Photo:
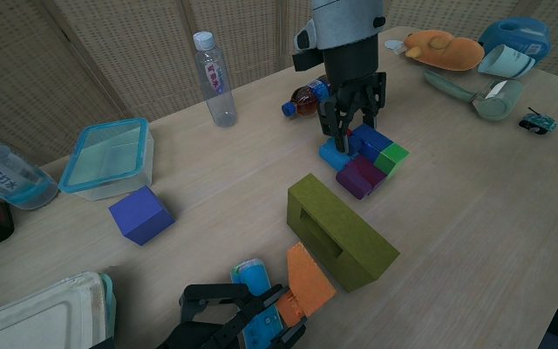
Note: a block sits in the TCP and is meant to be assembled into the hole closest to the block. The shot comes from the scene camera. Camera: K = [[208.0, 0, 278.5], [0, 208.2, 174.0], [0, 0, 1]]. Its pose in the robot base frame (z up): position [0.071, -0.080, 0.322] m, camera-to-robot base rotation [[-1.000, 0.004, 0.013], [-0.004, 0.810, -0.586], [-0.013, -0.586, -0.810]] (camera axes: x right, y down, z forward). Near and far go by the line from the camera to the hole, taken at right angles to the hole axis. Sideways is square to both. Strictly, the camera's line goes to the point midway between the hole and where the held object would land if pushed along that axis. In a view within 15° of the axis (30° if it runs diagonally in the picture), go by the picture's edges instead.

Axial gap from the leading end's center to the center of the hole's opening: 27 mm
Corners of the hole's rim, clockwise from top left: (301, 207), (343, 250), (336, 259), (299, 219)

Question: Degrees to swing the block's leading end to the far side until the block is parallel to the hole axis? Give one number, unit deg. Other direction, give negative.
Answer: 7.3

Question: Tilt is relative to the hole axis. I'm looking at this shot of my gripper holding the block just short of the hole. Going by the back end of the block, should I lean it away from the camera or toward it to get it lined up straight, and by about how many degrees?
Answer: Toward the camera, 7.3°

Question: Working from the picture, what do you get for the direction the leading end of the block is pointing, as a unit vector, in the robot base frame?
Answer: [-0.82, -0.57, 0.12]

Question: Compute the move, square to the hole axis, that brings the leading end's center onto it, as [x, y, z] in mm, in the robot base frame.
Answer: [14.8, -18.3, 8.1]
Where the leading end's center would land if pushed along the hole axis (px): (332, 250)
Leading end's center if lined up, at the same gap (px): (302, 247)
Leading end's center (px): (316, 266)
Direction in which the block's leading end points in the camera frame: [0.82, -0.53, 0.22]

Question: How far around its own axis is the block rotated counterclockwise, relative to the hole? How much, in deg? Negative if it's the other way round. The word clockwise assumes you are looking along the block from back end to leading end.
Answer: -5.6

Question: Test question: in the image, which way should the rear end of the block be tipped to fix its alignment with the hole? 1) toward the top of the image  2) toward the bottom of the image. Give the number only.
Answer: 2

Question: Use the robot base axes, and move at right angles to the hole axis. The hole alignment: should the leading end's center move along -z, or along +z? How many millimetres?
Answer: Can't tell exactly from this view: somewhere between 3 mm -z and 10 mm +z. I'd look again from closer, or from another side.
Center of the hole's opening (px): (318, 232)
